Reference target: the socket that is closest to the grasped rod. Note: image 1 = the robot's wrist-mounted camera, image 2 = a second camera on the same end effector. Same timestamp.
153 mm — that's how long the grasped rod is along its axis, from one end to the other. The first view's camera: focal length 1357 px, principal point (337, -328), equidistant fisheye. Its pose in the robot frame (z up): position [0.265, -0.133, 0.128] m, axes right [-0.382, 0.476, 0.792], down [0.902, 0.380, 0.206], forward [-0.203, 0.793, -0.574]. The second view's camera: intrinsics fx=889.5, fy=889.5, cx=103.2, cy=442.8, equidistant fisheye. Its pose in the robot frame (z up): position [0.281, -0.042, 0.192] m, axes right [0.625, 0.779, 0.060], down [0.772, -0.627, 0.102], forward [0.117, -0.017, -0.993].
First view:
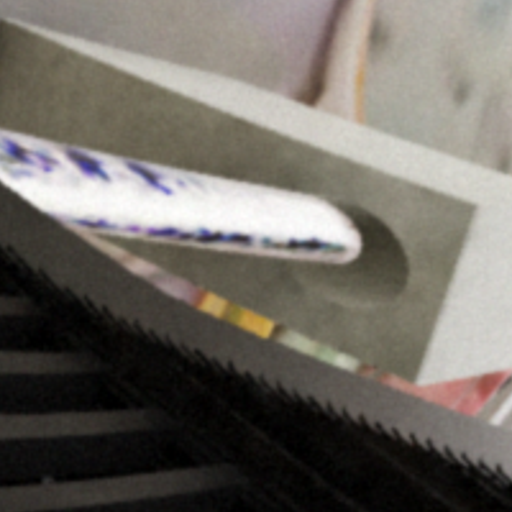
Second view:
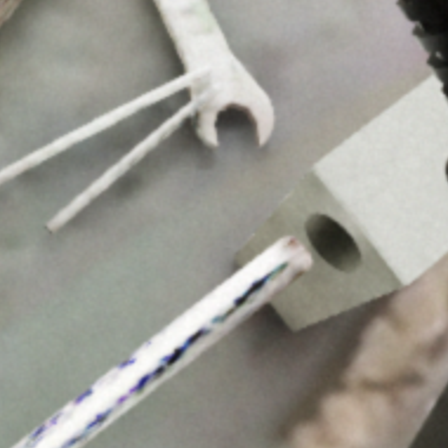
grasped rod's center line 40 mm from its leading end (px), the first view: (53, 182)
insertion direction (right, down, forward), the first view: [0.48, 0.38, 0.79]
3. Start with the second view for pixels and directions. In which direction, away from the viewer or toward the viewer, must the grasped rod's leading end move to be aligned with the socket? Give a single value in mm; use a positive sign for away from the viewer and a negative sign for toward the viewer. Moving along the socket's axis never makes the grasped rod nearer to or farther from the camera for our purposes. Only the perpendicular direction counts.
-0.8
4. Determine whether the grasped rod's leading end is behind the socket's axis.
yes
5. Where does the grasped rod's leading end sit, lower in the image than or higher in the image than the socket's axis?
higher
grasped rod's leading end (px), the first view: (318, 228)
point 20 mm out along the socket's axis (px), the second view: (233, 322)
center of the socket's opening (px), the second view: (332, 243)
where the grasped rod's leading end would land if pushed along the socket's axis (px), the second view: (321, 233)
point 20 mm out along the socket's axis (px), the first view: (241, 246)
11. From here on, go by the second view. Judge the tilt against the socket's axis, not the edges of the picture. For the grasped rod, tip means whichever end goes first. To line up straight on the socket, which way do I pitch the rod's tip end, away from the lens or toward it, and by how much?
Away from the lens, 6°
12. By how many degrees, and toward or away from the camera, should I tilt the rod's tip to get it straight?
6 degrees, away from the camera.
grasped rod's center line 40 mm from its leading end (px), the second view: (94, 409)
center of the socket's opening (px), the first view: (338, 251)
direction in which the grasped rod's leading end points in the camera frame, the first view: [0.55, 0.41, 0.73]
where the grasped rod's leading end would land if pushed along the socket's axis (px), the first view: (338, 229)
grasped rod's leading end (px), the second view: (299, 250)
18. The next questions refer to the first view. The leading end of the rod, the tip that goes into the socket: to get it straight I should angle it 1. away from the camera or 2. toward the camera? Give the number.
1
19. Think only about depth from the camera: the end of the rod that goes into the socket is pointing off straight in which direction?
Toward the camera
